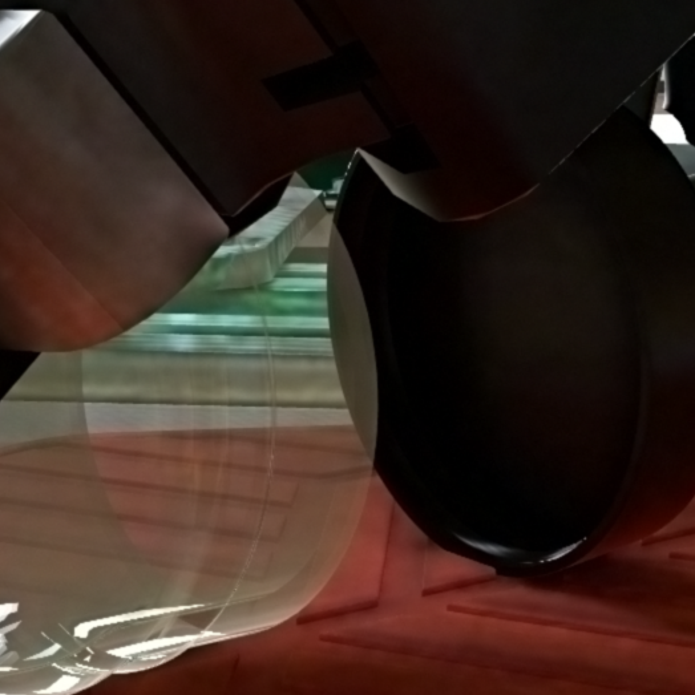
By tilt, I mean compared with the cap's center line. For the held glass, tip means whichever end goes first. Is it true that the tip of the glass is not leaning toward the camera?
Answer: Yes
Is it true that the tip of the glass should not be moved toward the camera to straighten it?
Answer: No
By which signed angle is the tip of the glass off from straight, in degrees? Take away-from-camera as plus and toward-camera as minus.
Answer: +7°
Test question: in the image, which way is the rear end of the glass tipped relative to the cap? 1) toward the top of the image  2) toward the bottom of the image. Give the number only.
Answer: 1
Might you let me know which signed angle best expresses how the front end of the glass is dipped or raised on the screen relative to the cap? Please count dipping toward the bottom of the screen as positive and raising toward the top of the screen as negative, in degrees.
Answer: +6°
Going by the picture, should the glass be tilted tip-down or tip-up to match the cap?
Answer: tip-up
